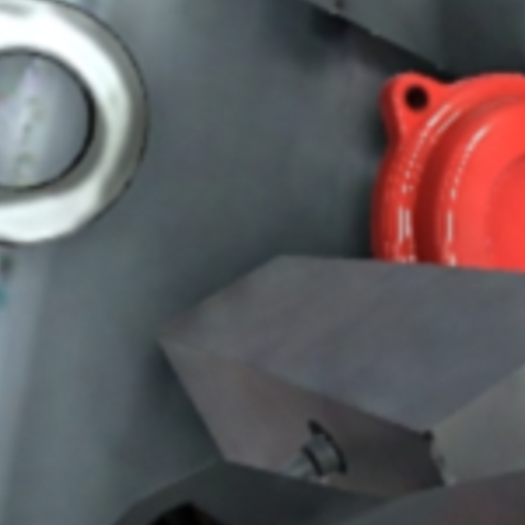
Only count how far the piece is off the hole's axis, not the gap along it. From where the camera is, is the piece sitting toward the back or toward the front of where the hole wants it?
front
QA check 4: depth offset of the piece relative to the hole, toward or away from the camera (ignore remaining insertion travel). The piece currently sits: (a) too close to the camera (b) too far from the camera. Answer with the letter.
a
